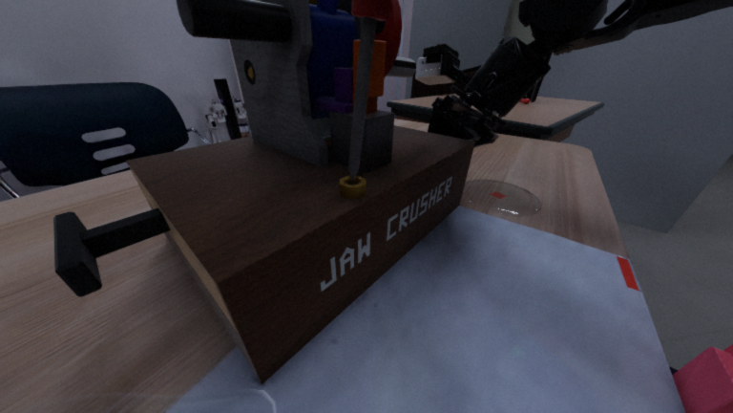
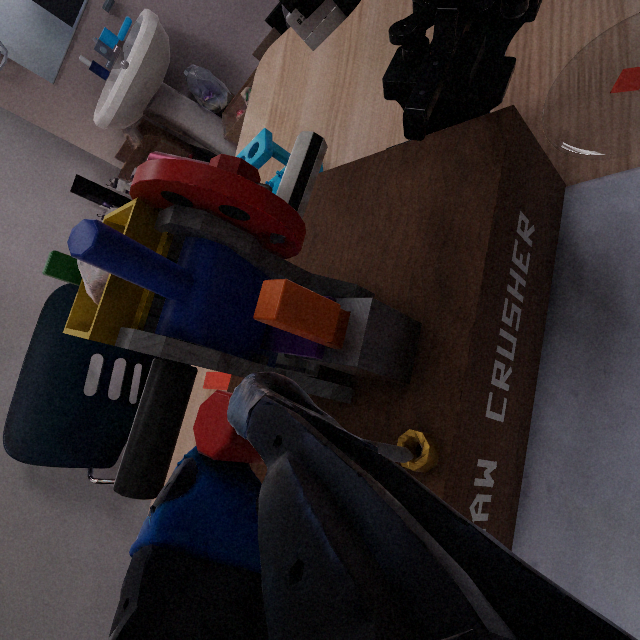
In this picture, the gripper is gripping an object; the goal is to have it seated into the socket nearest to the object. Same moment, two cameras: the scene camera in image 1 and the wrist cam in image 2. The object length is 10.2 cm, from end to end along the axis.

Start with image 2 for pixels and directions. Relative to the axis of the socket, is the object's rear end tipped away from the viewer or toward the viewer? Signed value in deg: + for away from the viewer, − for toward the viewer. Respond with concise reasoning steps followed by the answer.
Leading end at (411, 456)
50 mm back along its center line: (341, 444)
If it were straight, that would be at (326, 444)
The difference has a component of 14.3 px toward the viewer
At about 2.22 px/mm, that's 14.3 / 2.22 = 6.4 mm
Its rear end leans asin(6.4 / 50) = 7° that way, so its leading end points away from the viewer
=> -7
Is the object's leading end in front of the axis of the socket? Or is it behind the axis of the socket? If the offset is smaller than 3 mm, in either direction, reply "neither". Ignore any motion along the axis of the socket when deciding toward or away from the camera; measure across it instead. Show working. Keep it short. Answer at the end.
Image 2: leading end at (411, 456), socket at (411, 449)
Image 1: leading end at (352, 179), socket at (352, 180)
Let g be the gap along the axis, d the offset away from image 2's camera, and s the offset downward in image 2
s ≈ 2.6 mm
In image 2 it looks -0.1 mm out along the axis: 0.55 g + 0.83 d - 0.01 s = -0.1
In image 1 it looks 1.0 mm out along the axis: 0.91 g + 0.26 d - 0.34 s = 1.0
Solving: g = 2.6 mm, d = -1.8 mm
=> neither
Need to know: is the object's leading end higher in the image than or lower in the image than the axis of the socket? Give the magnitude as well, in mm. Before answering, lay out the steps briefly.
Leading end at (411, 456), socket at (411, 449)
Gap along the axis ≈ 2.6 mm
Pushed straight in, it lands at (415, 456)
Its miss has a component of 6.6 px toward the bottom of the picture
Scale that way ≈ 2.51 px/mm
Offset = 6.6 / 2.51 = 2.6 mm
=> Lower, 2.6 mm
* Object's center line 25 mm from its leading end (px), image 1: (356, 136)
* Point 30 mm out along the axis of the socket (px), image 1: (351, 129)
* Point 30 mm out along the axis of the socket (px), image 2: (366, 442)
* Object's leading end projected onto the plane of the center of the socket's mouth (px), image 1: (352, 183)
